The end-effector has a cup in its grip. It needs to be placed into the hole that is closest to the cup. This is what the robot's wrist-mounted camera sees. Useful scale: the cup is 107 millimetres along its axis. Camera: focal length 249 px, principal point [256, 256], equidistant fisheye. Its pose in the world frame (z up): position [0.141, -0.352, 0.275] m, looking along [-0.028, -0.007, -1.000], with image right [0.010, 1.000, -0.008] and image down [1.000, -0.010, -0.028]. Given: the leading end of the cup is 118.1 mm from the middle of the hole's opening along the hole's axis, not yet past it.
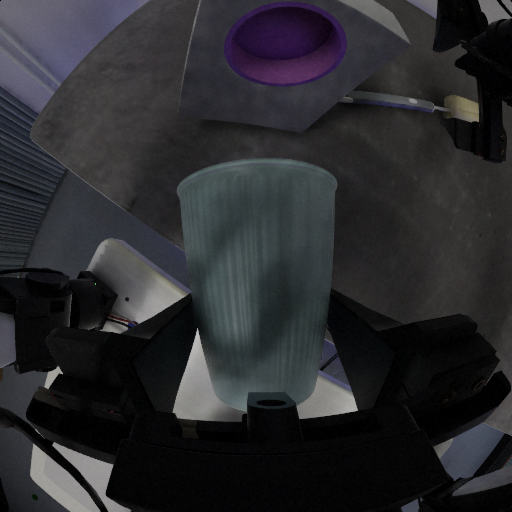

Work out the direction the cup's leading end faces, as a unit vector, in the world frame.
[-1.00, -0.03, 0.00]
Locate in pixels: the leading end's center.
[256, 189]
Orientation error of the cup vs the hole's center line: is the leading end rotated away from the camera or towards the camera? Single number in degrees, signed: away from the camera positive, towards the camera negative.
0
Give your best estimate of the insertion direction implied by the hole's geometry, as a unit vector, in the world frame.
[-1.00, -0.03, 0.00]
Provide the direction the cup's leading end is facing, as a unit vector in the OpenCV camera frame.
[-0.04, -1.00, 0.03]
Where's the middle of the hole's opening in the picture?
[285, 50]
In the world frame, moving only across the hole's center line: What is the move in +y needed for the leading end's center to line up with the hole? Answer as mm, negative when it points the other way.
27.1
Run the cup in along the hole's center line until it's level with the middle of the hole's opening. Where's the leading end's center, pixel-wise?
[249, 41]
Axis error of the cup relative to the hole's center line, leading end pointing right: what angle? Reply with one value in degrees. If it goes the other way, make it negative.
0
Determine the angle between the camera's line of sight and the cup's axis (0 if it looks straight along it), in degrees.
73°
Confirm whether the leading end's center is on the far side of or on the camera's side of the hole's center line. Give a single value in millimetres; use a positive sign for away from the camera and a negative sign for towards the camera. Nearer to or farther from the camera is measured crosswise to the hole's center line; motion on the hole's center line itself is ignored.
-12.8
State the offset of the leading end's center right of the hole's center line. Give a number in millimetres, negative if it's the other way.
-25.9
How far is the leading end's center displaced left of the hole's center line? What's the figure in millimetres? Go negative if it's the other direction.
25.9
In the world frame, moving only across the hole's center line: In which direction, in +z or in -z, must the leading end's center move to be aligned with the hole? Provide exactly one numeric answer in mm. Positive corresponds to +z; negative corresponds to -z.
-9.9
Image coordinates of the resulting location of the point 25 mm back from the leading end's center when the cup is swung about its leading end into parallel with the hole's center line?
[258, 236]
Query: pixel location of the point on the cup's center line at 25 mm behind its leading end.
[258, 236]
